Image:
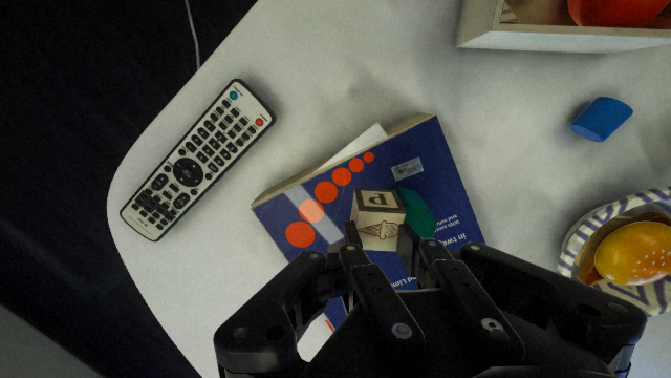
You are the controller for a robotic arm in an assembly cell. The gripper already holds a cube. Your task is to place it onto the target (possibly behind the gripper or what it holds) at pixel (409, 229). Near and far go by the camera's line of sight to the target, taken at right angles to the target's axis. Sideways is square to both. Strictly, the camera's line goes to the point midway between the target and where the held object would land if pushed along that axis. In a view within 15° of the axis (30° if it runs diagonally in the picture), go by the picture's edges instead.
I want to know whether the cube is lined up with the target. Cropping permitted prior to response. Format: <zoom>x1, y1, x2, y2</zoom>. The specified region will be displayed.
<zoom>220, 70, 450, 300</zoom>
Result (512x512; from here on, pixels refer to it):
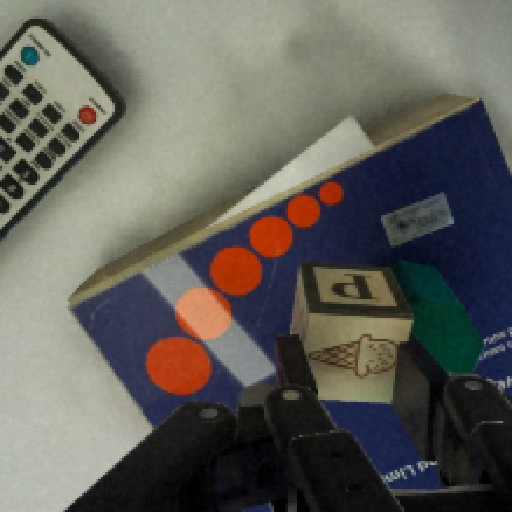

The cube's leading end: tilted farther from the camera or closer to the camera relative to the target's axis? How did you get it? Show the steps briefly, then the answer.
Leading end at (337, 306)
20 mm back along its center line: (348, 341)
If it were straight, that would be at (343, 334)
The difference has a component of 8.2 px farther from the camera
At about 3.06 px/mm, that's 8.2 / 3.06 = 2.7 mm
Its rear end leans asin(2.7 / 20) = 8° that way, so its leading end points closer to the camera
Answer: closer

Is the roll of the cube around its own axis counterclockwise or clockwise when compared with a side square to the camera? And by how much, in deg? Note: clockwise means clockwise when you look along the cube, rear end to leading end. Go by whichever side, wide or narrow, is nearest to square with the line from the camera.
clockwise, 22°

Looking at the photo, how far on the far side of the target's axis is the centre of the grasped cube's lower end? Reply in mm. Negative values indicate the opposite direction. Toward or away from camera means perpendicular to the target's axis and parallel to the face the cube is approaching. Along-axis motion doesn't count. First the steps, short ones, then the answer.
Leading end at (337, 306), target at (422, 354)
Gap along the axis ≈ 3.0 mm
Pushed straight on, it lands at (337, 302)
Its miss has a component of 74.4 px closer to the camera
Scale that way ≈ 2.68 px/mm
Offset = 74.4 / 2.68 = 27.8 mm
Answer: -27.8
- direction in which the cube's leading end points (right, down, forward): [-0.02, -0.45, 0.89]
